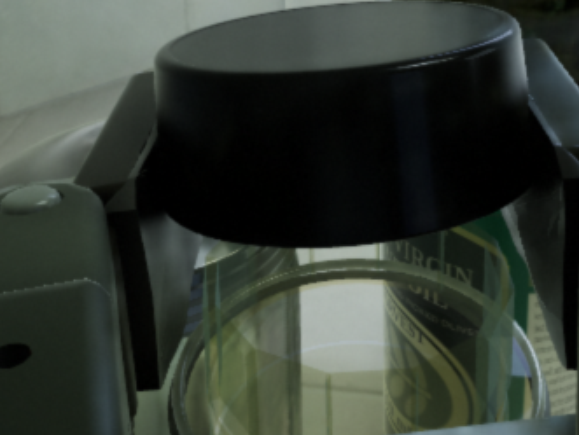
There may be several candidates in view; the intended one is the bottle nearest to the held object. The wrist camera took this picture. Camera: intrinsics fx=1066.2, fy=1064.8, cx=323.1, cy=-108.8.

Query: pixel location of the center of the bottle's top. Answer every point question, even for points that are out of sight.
(356, 271)

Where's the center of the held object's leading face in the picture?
(349, 176)

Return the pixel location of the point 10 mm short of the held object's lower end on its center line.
(341, 85)

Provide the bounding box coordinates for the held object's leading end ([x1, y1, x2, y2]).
[160, 123, 538, 250]

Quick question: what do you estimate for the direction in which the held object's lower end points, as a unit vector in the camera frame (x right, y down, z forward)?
[0.09, 0.99, 0.05]

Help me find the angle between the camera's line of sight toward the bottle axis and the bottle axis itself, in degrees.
54

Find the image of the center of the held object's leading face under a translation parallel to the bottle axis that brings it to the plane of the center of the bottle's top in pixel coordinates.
(350, 271)

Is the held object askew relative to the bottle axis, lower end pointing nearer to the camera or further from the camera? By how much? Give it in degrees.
13° nearer

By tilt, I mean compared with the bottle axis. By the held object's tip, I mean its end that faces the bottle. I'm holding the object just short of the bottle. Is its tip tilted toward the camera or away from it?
Toward the camera.

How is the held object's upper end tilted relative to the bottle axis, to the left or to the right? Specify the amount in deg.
4° left

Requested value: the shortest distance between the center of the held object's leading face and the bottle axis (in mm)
1
